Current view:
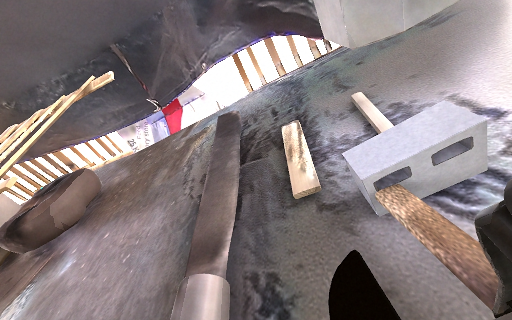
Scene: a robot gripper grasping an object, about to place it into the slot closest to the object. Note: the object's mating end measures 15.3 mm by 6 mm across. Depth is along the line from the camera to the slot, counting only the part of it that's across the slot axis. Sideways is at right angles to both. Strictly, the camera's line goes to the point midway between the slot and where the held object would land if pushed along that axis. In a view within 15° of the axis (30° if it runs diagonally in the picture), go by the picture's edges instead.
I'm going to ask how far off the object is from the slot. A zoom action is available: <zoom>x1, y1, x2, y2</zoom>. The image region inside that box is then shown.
<zoom>310, 120, 480, 290</zoom>
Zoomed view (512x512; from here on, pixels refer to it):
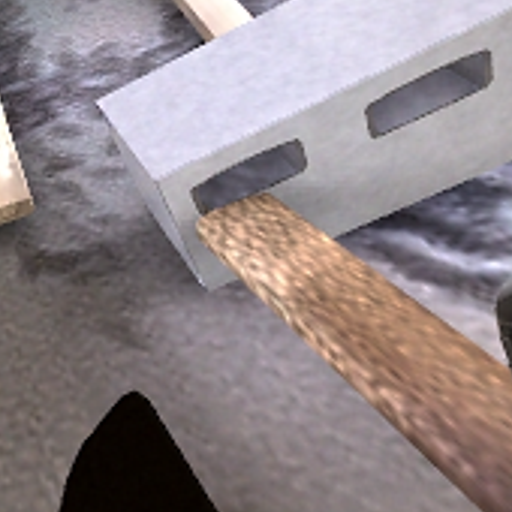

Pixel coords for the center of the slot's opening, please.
[248, 177]

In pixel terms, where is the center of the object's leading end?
[232, 214]

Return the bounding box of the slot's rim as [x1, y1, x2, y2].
[198, 145, 299, 210]

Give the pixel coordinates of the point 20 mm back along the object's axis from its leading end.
[315, 284]

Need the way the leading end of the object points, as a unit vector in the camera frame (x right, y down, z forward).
[-0.16, -0.44, 0.88]

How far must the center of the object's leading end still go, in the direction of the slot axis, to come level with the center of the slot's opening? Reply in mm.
1.6 mm

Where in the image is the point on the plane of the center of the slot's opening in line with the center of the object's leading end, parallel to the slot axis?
[228, 209]

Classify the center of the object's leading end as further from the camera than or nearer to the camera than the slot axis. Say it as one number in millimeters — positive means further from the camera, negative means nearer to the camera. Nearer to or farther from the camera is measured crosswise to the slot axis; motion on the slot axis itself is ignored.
4.5

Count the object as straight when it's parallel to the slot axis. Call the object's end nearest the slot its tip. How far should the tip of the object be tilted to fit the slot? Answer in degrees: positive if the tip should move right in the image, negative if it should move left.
+8°

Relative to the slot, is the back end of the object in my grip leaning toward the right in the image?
Yes

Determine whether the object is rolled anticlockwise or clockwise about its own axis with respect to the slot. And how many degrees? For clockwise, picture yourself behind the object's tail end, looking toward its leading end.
14° clockwise

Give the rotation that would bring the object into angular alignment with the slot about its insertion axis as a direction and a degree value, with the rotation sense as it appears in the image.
anticlockwise 14 deg

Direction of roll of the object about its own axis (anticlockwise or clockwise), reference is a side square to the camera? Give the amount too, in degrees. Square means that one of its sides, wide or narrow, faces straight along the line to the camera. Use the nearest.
31° clockwise

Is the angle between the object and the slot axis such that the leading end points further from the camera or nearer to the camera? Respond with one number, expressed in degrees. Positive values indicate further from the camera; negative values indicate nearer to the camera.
2

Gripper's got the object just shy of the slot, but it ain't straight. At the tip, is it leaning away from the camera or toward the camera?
Away

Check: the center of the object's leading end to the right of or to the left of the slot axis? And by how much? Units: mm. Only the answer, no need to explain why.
6.4 mm left

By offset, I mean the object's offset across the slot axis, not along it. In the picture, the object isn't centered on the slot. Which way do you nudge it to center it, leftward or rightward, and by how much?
Rightward, 6.4 mm

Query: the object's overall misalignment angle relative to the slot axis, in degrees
9
